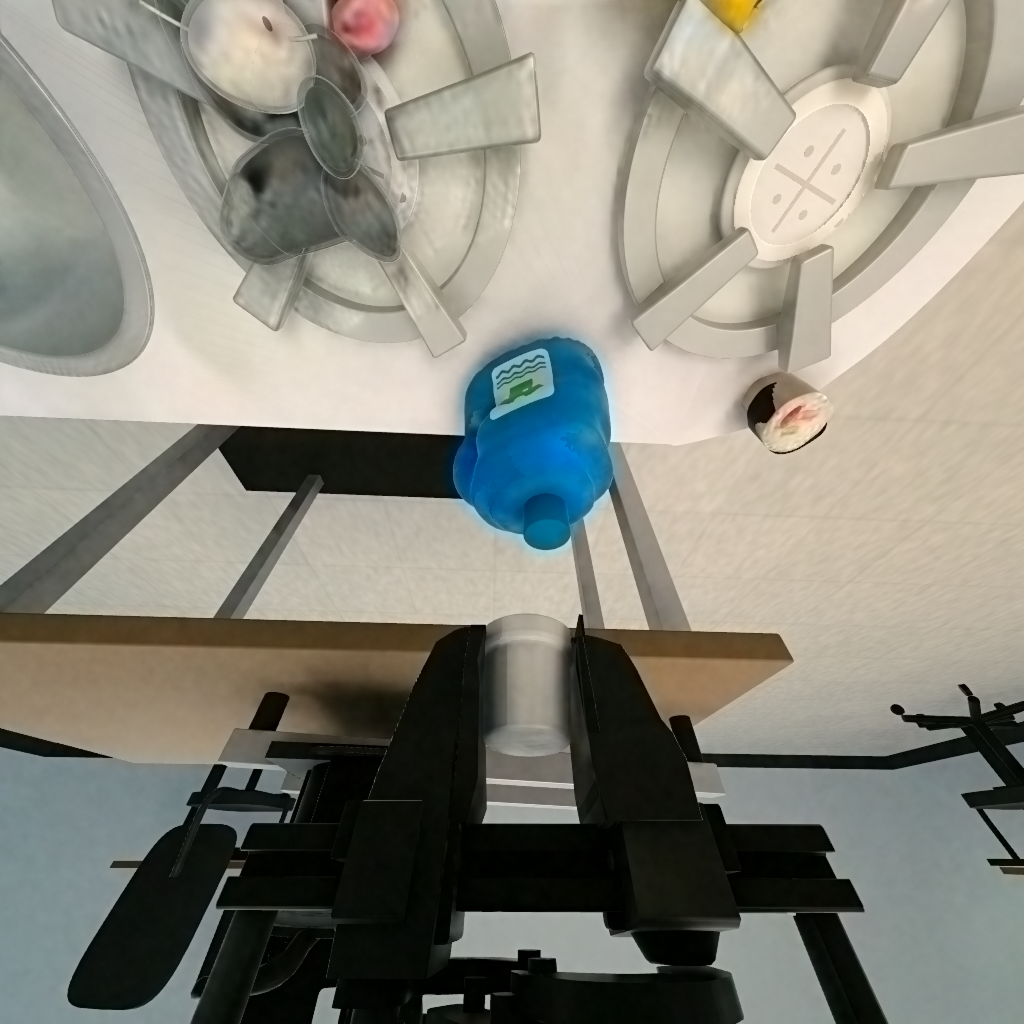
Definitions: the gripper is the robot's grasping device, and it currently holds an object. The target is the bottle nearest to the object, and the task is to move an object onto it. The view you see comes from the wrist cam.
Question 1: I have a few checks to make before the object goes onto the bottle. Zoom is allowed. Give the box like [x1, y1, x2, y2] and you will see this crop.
[360, 420, 760, 820]
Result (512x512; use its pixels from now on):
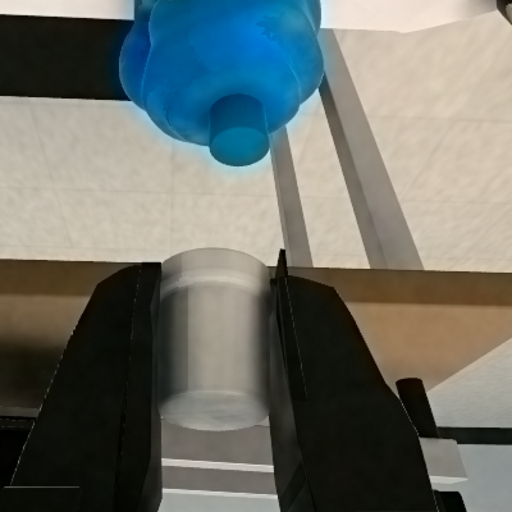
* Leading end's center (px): [212, 281]
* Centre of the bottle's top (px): [239, 148]
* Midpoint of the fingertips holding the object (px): [211, 279]
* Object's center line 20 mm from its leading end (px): [213, 387]
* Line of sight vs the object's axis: 60°
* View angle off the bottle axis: 49°
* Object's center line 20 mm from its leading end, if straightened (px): [215, 391]
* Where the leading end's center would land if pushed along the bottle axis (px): [209, 158]
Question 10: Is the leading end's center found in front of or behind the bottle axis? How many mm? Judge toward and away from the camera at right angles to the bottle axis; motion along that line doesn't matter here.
Behind, 3.3 mm
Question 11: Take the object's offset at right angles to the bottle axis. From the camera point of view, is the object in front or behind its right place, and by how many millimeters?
Behind, 3.3 mm
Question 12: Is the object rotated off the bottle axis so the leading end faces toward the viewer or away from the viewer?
Away
